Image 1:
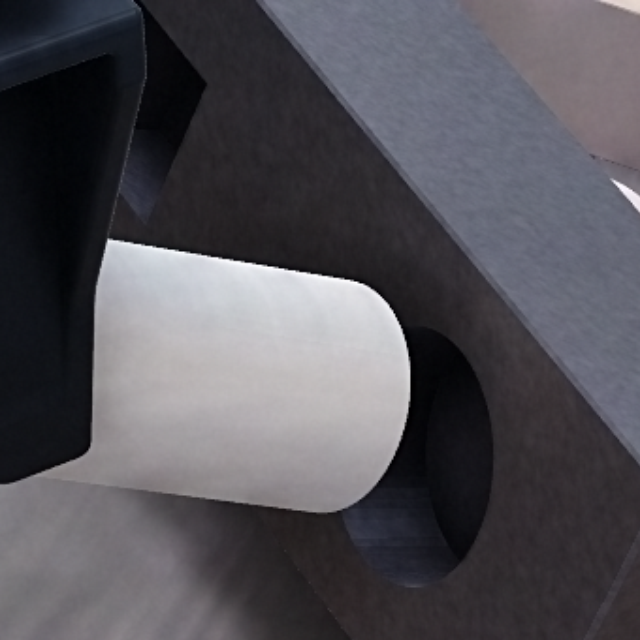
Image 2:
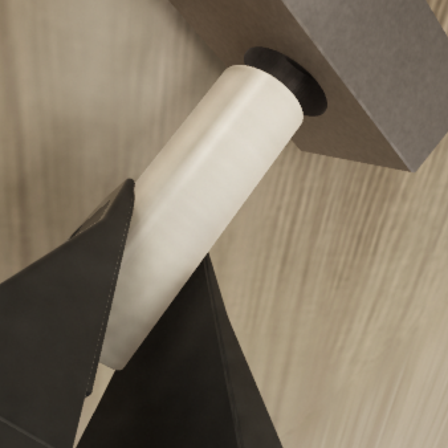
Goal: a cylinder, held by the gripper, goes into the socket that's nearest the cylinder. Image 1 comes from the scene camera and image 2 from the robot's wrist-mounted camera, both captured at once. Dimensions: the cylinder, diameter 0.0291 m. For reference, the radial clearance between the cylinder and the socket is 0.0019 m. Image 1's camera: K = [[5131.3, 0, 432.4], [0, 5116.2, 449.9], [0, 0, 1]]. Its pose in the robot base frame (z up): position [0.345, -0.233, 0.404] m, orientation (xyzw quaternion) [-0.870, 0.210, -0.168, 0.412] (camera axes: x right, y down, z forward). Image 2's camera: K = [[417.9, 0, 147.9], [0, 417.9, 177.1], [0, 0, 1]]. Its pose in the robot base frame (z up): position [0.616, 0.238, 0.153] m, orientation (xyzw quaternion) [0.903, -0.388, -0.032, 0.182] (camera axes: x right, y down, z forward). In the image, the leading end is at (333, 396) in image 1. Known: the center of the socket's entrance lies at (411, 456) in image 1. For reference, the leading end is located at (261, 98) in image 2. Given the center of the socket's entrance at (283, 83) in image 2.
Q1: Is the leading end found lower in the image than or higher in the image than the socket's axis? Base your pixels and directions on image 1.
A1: higher
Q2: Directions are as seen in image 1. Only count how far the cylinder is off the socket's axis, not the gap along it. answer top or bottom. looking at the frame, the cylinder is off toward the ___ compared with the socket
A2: top
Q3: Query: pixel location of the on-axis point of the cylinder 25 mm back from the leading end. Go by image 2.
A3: (215, 159)
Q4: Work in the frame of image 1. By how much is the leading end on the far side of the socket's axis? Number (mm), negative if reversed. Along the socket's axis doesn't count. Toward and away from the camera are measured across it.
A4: +0.8
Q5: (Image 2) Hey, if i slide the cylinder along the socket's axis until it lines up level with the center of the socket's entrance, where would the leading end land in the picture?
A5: (284, 71)
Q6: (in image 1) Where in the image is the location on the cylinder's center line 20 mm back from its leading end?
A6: (208, 377)
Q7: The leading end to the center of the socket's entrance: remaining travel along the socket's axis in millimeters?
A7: 11.7 mm
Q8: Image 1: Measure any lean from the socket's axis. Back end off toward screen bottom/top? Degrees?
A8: Toward screen top, 6.3°
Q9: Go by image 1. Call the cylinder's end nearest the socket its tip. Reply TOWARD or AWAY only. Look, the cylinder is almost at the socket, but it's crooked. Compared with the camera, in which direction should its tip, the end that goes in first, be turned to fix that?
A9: TOWARD
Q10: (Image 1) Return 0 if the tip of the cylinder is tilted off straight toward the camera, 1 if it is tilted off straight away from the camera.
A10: 1
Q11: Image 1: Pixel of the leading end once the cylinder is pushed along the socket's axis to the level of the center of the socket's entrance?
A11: (408, 397)
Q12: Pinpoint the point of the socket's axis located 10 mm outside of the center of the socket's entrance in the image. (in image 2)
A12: (264, 105)
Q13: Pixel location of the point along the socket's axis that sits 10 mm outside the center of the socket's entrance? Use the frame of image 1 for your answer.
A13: (347, 456)
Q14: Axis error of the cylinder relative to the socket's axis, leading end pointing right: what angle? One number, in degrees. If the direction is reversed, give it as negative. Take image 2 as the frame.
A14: -2.6
